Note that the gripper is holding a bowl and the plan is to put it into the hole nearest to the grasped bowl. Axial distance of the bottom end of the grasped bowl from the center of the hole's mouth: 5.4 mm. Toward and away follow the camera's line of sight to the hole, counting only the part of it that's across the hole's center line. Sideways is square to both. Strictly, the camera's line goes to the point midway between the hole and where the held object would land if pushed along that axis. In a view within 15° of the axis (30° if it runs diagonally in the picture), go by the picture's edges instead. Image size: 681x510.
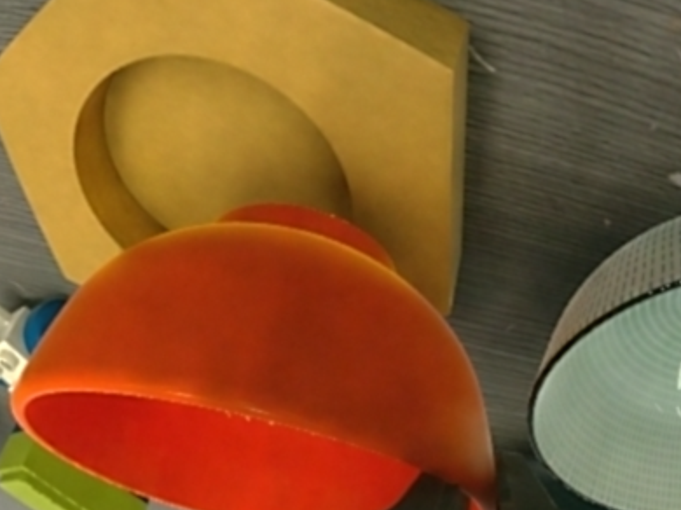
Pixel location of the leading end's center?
(300, 263)

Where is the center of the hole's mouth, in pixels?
(203, 194)

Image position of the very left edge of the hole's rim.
(75, 126)

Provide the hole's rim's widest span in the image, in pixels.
301 px

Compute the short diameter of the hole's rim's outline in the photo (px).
221 px

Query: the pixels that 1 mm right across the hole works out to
3.7

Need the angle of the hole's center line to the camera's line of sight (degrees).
46.2 deg

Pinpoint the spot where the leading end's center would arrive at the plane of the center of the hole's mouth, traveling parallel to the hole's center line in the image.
(305, 249)

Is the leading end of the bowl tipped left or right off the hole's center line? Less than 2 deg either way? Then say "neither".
Left

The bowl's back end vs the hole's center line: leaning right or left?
Right

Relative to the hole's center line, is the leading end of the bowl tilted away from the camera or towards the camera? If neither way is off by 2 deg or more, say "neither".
Towards

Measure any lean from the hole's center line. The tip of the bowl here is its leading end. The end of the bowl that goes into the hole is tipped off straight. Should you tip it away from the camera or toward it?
away

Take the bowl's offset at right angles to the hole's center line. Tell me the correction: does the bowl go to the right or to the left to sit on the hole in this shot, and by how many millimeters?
To the left, 31 millimeters

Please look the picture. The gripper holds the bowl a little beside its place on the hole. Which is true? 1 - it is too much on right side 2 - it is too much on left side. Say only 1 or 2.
1

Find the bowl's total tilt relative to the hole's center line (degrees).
12.8 deg

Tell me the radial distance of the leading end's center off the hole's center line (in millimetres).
31 mm
